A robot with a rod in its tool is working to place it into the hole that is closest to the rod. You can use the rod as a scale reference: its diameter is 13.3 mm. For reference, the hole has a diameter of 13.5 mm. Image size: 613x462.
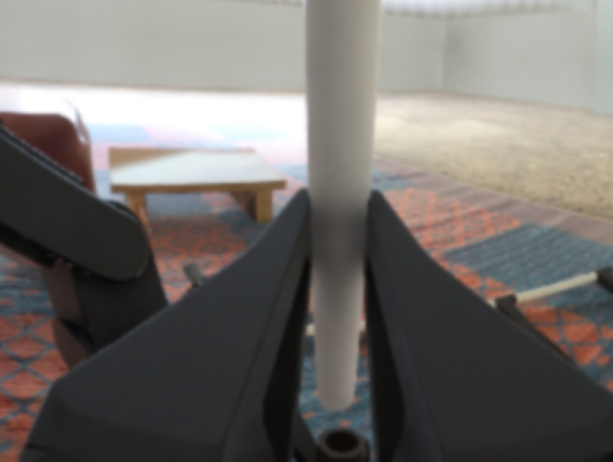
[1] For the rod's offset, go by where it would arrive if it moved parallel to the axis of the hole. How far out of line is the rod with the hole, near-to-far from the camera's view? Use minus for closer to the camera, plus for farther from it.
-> -4 mm
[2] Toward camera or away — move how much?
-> 4 mm away from the camera.
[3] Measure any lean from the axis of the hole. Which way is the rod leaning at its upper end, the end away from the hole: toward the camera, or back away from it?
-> Toward the camera
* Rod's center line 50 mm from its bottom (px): [336, 330]
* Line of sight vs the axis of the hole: 43°
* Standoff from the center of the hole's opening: 0.031 m
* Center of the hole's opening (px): [341, 441]
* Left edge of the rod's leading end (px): [317, 394]
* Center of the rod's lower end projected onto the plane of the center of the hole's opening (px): [333, 447]
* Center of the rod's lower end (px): [335, 395]
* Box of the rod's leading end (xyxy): [317, 381, 353, 411]
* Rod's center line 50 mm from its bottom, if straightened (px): [341, 286]
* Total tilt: 24°
